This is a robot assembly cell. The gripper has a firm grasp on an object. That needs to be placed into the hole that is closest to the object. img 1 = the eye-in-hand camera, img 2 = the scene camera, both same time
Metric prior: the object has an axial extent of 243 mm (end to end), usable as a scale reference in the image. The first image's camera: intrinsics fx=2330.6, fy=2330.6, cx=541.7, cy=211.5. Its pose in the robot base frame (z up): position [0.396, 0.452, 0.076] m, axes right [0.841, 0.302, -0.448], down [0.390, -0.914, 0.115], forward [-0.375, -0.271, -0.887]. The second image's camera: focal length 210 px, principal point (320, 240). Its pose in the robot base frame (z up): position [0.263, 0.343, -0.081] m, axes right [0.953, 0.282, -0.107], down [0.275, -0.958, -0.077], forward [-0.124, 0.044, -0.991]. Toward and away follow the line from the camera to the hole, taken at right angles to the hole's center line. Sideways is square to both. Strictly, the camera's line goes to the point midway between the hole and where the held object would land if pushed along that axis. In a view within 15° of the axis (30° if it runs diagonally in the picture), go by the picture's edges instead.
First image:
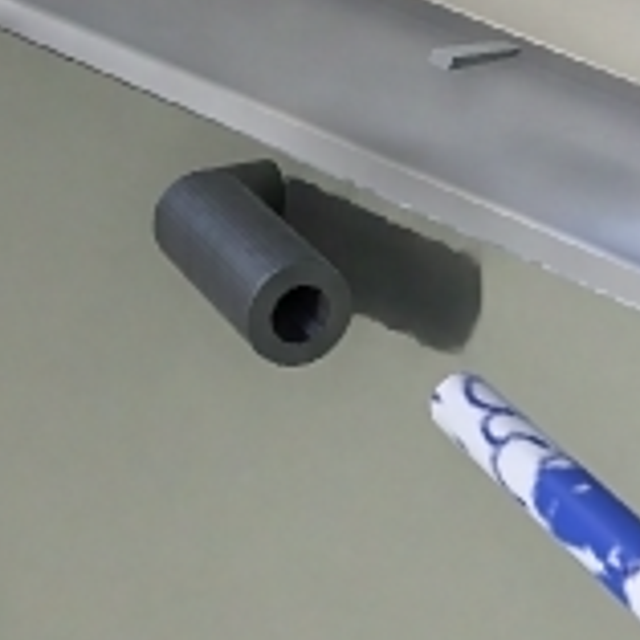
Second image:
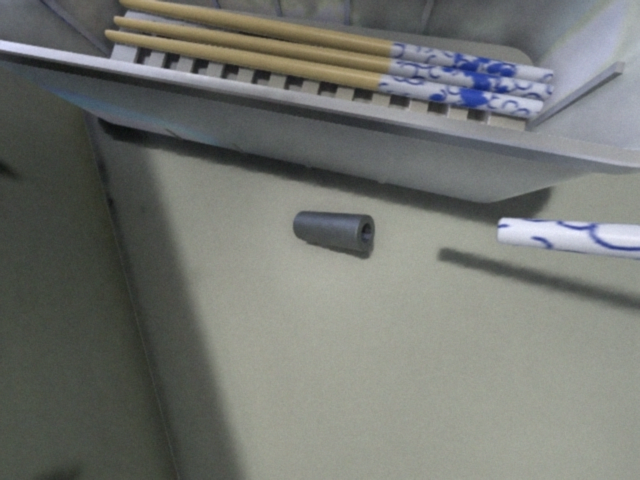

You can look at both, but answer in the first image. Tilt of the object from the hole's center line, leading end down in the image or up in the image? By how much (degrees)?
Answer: 0.0 degrees
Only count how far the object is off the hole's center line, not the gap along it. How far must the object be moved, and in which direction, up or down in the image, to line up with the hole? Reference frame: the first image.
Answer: 5.4 mm down
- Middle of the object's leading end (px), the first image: (456, 398)
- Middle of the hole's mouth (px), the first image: (300, 314)
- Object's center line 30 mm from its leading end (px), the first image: (590, 522)
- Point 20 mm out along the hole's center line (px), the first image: (366, 379)
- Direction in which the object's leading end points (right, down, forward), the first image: [-0.47, -0.34, 0.81]
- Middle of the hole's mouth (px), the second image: (366, 233)
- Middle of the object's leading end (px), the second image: (496, 230)
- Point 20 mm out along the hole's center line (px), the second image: (421, 240)
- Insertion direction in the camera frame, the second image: [-0.75, -0.13, 0.65]
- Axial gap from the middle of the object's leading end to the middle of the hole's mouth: 37.8 mm
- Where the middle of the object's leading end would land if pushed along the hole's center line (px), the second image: (371, 220)
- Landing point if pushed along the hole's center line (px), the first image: (322, 273)
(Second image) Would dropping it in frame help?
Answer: Yes
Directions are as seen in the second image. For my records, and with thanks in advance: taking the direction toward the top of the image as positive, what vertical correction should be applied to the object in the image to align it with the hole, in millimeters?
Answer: -5.1 mm
